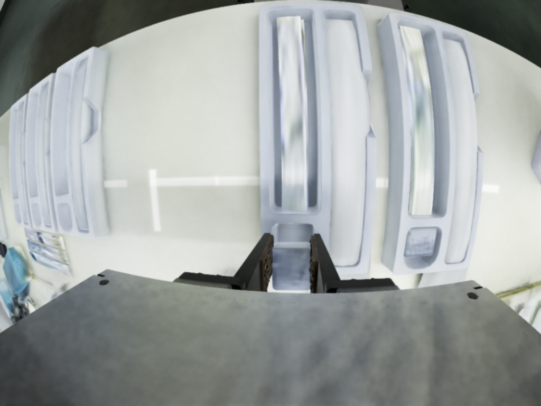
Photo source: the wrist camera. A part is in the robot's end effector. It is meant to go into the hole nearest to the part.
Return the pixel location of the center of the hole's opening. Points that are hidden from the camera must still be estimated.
(294, 245)
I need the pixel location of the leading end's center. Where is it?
(292, 261)
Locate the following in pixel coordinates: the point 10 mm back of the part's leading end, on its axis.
(291, 266)
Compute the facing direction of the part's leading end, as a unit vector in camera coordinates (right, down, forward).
[0.13, -0.10, 0.99]
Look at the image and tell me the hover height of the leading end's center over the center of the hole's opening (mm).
17.9
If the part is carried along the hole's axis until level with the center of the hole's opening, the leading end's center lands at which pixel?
(293, 252)
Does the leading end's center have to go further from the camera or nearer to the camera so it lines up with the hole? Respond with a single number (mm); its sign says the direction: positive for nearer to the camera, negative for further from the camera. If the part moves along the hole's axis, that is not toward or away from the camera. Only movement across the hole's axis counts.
6.9
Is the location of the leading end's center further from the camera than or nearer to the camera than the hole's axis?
further
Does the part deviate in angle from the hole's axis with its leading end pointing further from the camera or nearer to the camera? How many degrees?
4 deg further
